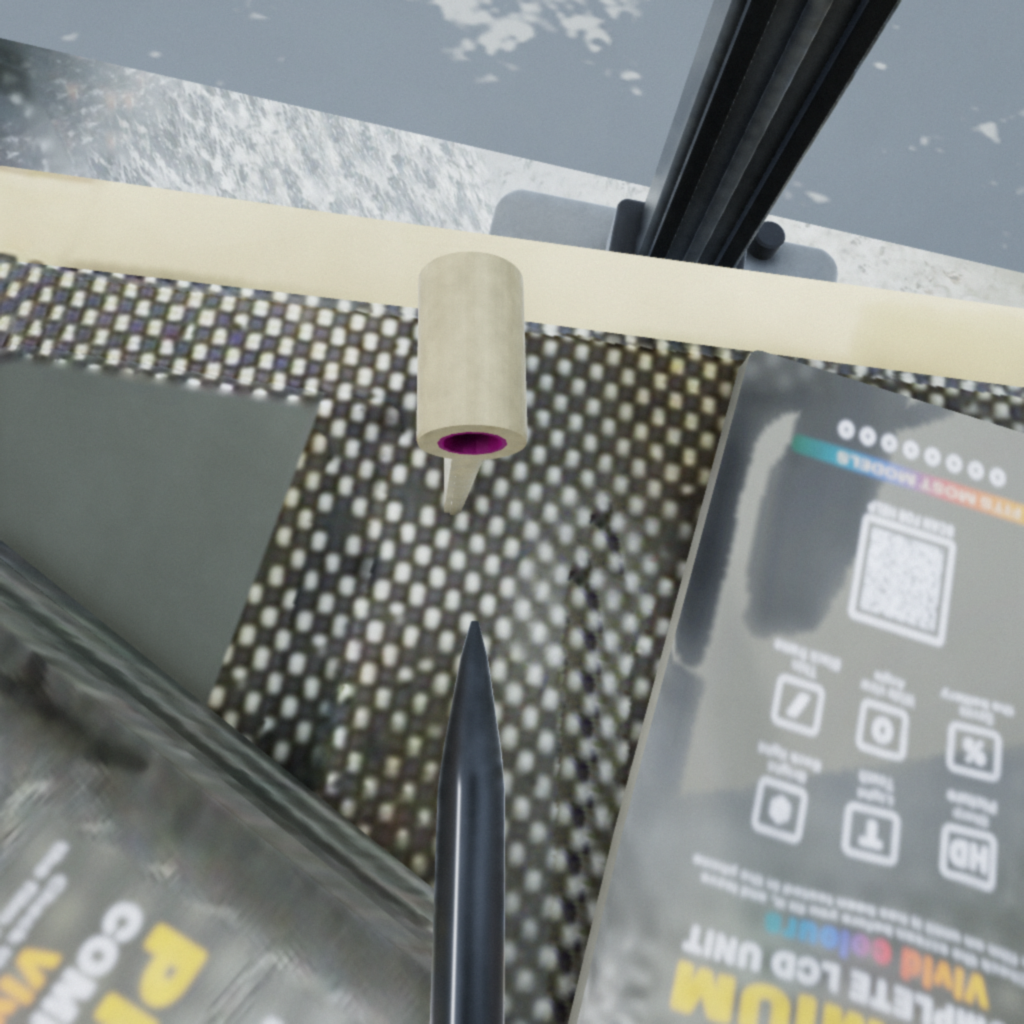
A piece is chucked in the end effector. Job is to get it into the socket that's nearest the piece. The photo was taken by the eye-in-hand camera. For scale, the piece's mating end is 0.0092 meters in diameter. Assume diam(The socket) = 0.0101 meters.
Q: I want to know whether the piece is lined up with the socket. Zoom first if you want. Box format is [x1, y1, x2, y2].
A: [230, 330, 780, 880]
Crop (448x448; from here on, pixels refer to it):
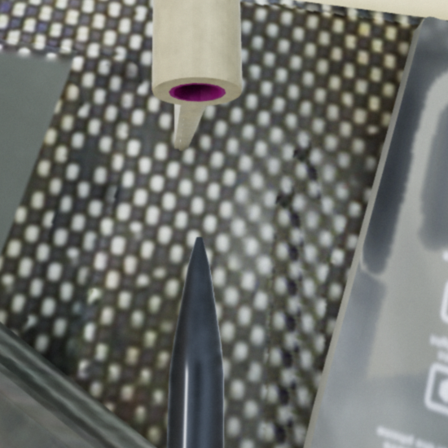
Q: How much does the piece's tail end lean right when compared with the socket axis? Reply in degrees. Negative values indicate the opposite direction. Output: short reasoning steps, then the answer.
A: Leading end at (199, 237)
20 mm back along its center line: (197, 356)
If it were straight, that would be at (200, 354)
The difference has a component of 3.3 px left
At about 5.87 px/mm, that's 3.3 / 5.87 = 0.6 mm
Its tail end leans asin(0.6 / 20) = 2° that way, so its leading end points right
Answer: -2
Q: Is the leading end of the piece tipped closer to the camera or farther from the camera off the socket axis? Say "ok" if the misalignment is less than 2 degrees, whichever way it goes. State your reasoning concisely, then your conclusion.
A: Leading end at (199, 237)
20 mm back along its center line: (197, 356)
If it were straight, that would be at (200, 354)
The difference has a component of 1.8 px closer to the camera
At about 0.88 px/mm, that's 1.8 / 0.88 = 2.0 mm
Its tail end leans asin(2.0 / 20) = 6° that way, so its leading end points farther from the camera
Answer: farther
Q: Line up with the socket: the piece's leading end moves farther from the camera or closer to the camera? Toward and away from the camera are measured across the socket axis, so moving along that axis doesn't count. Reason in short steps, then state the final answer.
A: Leading end at (199, 237), socket at (197, 92)
Gap along the axis ≈ 29.6 mm
Pushed straight in, it lands at (198, 82)
Its miss has a component of 10.5 px closer to the camera
Scale that way ≈ 1.68 px/mm
Offset = 10.5 / 1.68 = 6.2 mm
Answer: farther
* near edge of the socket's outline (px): (197, 84)
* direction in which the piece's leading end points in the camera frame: [0.00, -0.95, 0.32]
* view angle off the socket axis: 71 degrees
